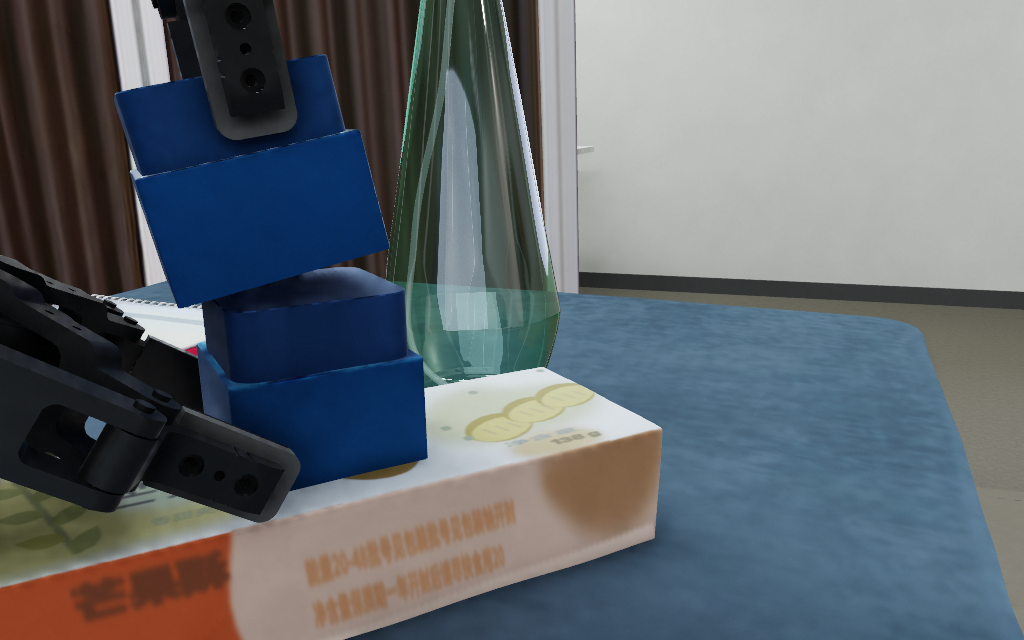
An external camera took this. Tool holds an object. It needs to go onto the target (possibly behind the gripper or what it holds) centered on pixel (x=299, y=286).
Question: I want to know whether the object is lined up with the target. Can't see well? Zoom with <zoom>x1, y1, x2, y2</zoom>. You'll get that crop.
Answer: <zoom>0, 0, 530, 530</zoom>
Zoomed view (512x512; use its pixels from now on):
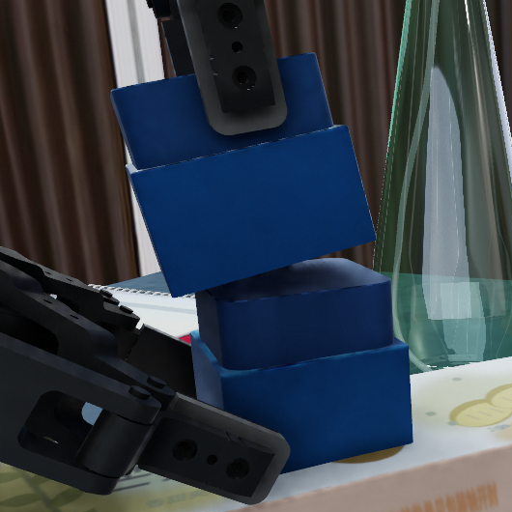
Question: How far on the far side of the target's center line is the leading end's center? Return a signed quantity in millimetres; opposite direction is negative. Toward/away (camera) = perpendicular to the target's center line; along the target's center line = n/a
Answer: -6.3
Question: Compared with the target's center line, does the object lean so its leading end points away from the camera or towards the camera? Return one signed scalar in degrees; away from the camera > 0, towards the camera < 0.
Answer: 2
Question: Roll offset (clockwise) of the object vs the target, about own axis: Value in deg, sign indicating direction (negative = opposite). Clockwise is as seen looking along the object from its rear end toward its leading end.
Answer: 3
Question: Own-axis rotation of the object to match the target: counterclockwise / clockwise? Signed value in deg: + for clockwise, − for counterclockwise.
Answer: -3
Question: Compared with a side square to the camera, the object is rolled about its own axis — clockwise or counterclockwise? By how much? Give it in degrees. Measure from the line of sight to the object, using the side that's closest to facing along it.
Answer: Counterclockwise, 7°
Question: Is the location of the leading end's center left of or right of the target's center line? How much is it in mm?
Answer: Left, 8.5 mm
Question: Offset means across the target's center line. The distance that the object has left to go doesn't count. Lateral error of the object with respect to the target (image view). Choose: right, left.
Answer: Left
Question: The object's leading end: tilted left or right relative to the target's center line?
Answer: Right
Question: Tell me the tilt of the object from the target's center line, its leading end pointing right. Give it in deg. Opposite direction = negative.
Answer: 11
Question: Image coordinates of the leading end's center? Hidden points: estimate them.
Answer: [262, 253]
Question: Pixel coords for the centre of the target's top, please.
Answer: [289, 276]
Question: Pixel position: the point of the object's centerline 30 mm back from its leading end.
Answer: [236, 166]
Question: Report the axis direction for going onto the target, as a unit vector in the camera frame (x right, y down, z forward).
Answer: [0.02, 0.97, 0.24]
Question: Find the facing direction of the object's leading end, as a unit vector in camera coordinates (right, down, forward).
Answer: [0.19, 0.93, 0.31]
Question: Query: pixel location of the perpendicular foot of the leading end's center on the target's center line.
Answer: [287, 248]
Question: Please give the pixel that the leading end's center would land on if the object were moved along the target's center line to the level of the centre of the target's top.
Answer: [264, 281]
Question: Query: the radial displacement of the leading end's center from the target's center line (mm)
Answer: 10.6 mm
